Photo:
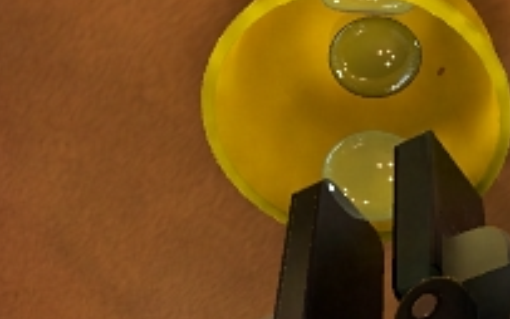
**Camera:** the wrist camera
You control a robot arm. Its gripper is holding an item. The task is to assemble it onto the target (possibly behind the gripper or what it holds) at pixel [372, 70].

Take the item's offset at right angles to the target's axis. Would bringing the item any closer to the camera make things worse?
No
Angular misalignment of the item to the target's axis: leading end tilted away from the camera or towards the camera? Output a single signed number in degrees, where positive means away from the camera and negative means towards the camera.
-2
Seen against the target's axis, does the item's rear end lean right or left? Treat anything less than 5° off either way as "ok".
ok
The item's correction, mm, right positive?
-3.7 mm
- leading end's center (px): [375, 167]
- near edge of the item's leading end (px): [382, 126]
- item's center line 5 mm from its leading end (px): [374, 184]
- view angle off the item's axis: 39°
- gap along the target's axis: 21.3 mm
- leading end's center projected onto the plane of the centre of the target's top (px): [384, 108]
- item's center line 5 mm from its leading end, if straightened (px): [373, 183]
